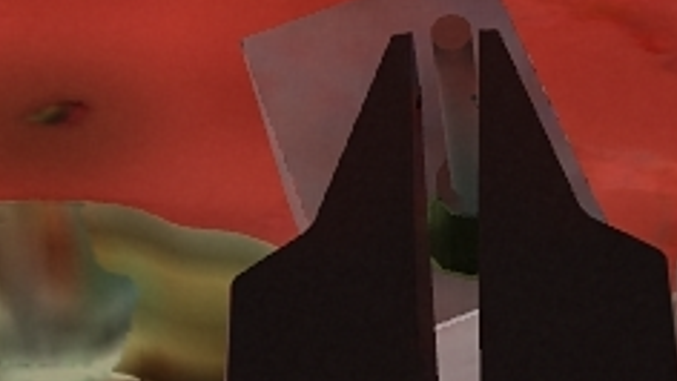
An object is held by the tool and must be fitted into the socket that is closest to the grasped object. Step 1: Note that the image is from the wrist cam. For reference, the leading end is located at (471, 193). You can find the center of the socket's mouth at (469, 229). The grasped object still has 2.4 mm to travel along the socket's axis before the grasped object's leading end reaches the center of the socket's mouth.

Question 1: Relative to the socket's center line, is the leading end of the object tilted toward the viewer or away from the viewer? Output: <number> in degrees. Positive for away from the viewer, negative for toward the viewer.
1

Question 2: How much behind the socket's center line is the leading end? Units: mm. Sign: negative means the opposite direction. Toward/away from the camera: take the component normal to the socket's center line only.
2.3

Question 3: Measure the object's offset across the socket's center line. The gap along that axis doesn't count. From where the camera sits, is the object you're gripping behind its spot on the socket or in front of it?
Behind
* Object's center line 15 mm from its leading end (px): (461, 114)
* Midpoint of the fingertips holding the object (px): (454, 45)
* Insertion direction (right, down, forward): [0.10, 0.60, 0.79]
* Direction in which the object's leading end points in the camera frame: [0.08, 0.59, 0.81]
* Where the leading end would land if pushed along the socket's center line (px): (473, 205)
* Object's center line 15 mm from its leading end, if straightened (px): (458, 110)
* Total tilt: 2 degrees
